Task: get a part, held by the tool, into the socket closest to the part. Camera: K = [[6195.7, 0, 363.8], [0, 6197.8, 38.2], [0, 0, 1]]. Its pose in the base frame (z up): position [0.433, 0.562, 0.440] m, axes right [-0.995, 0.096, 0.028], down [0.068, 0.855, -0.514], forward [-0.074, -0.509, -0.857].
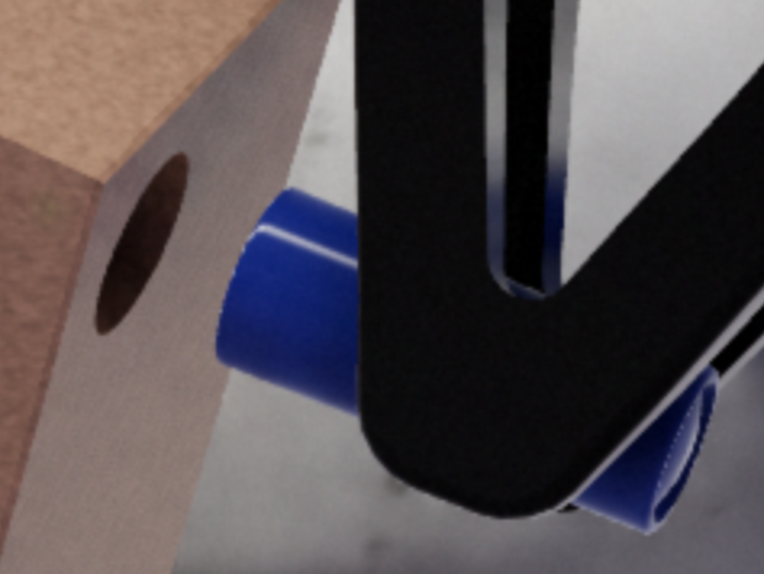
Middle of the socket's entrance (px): [142, 243]
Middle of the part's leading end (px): [256, 274]
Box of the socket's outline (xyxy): [95, 152, 188, 334]
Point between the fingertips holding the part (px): [483, 463]
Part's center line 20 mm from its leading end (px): [505, 378]
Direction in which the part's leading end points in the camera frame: [-0.90, -0.36, 0.24]
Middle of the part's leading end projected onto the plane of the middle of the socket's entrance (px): [153, 227]
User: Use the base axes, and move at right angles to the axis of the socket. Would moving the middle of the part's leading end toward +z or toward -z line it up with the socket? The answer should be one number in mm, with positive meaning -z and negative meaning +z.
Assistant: -0.4
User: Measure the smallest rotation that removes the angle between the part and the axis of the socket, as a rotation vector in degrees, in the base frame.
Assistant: [-1, -2, -1]
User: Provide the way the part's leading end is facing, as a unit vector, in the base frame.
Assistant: [0.85, -0.52, -0.04]
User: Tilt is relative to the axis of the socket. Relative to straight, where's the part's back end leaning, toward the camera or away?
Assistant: It's leaning toward the camera.
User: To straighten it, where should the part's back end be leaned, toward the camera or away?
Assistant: It should be leaned away from the camera.
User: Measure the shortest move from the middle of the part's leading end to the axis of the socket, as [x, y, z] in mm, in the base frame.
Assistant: [1.0, 1.5, 0.4]
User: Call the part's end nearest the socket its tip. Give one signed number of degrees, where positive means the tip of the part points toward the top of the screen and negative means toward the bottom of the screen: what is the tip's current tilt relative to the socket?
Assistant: -2.1
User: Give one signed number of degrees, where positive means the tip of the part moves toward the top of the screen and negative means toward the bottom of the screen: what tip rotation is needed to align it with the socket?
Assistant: 2.1
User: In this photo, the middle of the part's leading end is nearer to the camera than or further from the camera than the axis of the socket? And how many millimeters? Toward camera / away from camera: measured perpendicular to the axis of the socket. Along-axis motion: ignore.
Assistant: 1.2 mm further
